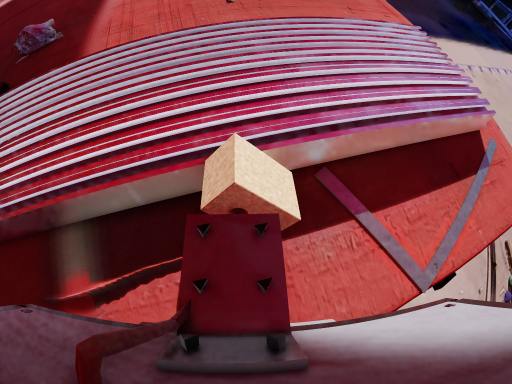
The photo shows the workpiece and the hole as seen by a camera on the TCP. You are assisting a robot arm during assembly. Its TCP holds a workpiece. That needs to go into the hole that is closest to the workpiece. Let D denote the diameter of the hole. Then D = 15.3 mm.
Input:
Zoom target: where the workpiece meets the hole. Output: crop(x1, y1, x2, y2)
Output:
crop(170, 170, 270, 270)
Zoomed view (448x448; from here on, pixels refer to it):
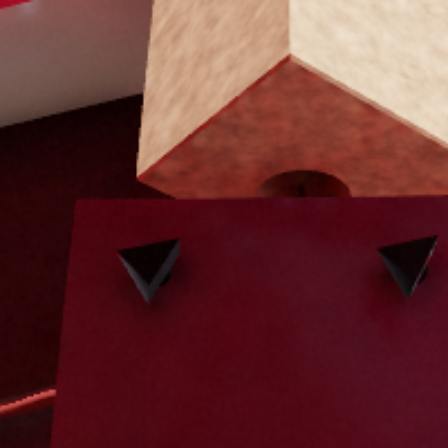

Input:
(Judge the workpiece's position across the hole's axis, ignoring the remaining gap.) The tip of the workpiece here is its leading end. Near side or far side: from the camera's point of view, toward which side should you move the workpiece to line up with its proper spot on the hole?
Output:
Far side

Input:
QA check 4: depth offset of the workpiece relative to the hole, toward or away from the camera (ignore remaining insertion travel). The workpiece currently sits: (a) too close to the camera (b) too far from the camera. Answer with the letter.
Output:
a

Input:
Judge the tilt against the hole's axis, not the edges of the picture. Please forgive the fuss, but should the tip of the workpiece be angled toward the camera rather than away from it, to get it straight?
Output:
No

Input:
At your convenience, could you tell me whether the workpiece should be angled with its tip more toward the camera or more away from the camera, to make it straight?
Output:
Away
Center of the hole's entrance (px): (303, 199)
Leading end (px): (301, 183)
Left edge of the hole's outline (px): (254, 199)
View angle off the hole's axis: 54°
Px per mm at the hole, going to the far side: 3.7
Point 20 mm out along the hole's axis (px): (305, 308)
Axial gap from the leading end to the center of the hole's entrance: 1 mm
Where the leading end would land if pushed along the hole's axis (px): (301, 176)
